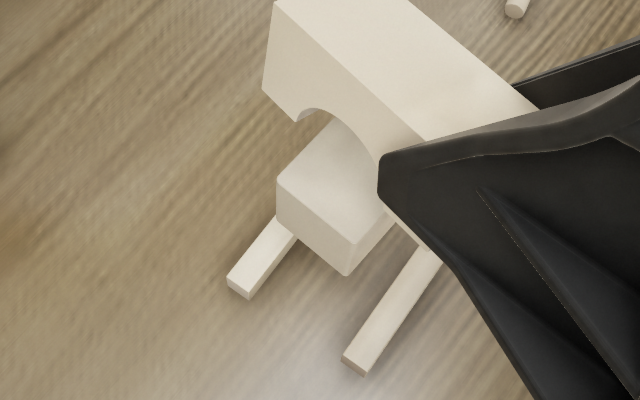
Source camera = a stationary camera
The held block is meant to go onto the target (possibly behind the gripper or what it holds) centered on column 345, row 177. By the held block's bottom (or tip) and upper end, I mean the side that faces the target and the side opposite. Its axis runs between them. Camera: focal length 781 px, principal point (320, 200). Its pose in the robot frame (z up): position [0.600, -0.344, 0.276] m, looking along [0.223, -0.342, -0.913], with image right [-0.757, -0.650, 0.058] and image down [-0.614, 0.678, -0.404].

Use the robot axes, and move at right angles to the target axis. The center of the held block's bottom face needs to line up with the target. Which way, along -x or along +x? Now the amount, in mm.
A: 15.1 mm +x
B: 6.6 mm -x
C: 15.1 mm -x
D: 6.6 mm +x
D

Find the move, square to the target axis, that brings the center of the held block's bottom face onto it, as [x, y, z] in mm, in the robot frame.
[6.6, 2.5, 0.0]

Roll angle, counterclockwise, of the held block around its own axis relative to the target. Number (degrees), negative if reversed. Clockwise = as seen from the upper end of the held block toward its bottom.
-10

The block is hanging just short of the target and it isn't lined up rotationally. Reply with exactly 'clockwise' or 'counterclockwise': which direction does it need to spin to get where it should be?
counterclockwise

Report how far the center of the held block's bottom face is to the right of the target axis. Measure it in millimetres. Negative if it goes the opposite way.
7.0

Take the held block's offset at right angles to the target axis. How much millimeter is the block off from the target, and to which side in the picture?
7.0 mm to the right

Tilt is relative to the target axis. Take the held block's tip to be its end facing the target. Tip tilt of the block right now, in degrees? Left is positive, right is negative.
+3°

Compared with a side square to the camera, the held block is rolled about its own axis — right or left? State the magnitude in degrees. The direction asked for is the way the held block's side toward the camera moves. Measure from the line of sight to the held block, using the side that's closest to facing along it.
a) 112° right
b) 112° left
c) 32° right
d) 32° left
d

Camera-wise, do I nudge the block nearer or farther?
farther

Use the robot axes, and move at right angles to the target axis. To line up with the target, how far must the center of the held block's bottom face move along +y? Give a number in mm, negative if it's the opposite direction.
2.5

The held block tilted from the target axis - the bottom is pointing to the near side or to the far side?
Near side

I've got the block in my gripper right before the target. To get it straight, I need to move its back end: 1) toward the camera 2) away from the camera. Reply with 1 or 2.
1

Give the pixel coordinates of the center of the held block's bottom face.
(380, 141)

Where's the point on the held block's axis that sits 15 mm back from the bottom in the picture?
(394, 101)

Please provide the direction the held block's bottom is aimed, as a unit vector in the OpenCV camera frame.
[-0.16, 0.59, 0.79]

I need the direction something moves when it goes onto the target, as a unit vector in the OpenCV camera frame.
[-0.06, 0.40, 0.91]

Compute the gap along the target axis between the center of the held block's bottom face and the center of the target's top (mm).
26.8

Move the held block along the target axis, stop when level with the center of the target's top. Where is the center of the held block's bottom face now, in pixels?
(368, 185)

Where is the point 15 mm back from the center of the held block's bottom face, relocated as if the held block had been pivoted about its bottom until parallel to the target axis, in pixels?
(388, 111)

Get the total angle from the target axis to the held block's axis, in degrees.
14
